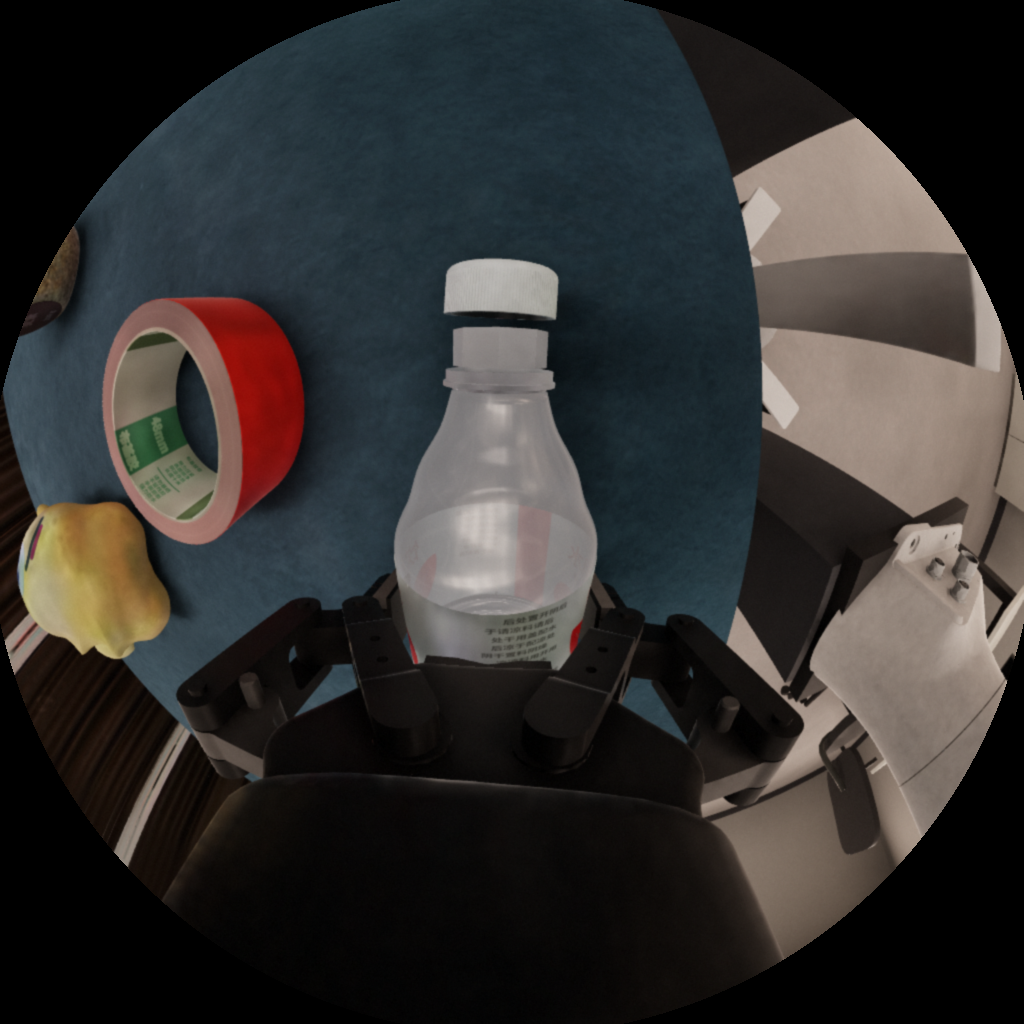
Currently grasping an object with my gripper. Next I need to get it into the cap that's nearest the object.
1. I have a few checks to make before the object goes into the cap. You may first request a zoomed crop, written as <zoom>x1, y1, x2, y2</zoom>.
<zoom>300, 240, 620, 560</zoom>
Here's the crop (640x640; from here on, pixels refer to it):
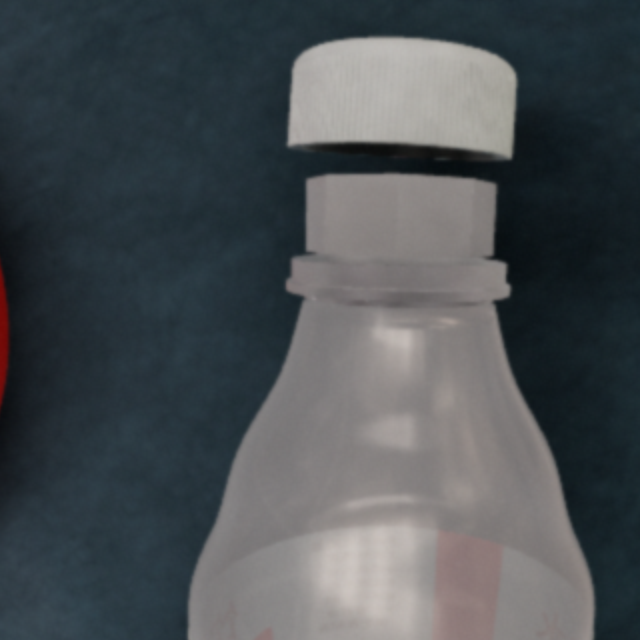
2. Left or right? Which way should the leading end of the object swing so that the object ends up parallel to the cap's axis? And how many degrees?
Right, 1.4 degrees
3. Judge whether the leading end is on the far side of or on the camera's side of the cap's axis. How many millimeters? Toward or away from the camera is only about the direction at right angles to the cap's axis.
Can't tell exactly from this view: somewhere between 10 mm to the camera's side and 10 mm to the far side. A closer look or another angle would help.
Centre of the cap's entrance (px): (399, 150)
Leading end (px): (401, 178)
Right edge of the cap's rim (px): (497, 158)
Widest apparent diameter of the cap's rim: 196 px
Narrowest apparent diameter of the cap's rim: 12 px
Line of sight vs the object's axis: 87.3 degrees
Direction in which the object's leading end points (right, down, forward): [0.04, -0.90, -0.44]
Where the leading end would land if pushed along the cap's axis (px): (403, 149)
